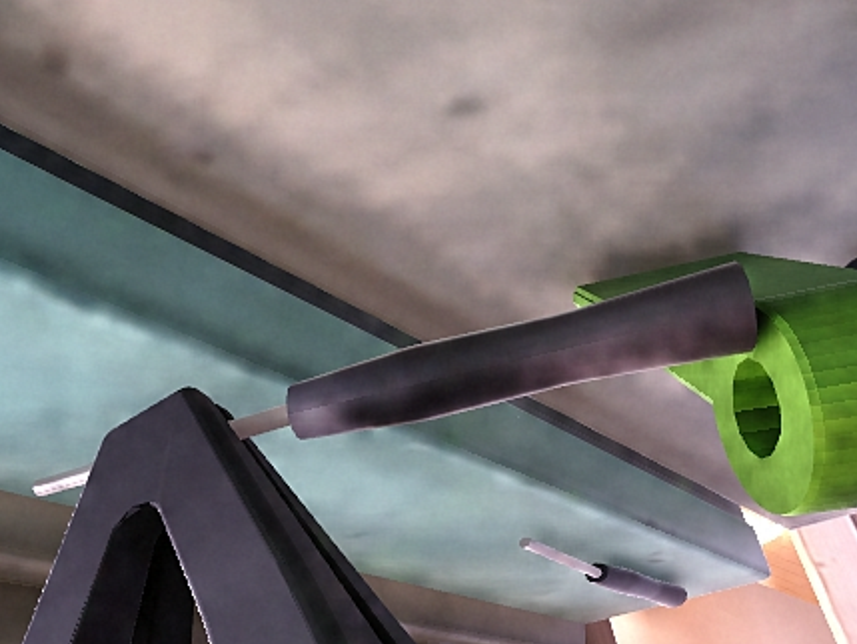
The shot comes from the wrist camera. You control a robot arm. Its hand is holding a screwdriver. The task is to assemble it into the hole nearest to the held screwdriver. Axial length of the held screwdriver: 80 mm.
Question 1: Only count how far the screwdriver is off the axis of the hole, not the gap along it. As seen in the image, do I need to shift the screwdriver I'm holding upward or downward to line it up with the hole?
downward
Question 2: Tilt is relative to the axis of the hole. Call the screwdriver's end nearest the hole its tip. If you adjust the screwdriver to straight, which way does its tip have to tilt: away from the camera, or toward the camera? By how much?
Away from the camera, 10 degrees
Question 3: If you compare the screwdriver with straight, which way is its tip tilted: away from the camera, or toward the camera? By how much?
Toward the camera, 10 degrees
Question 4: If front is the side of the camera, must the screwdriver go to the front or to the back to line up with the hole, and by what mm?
To the back, 3.1 mm.
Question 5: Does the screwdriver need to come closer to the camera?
No.
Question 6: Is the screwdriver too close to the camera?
Yes.
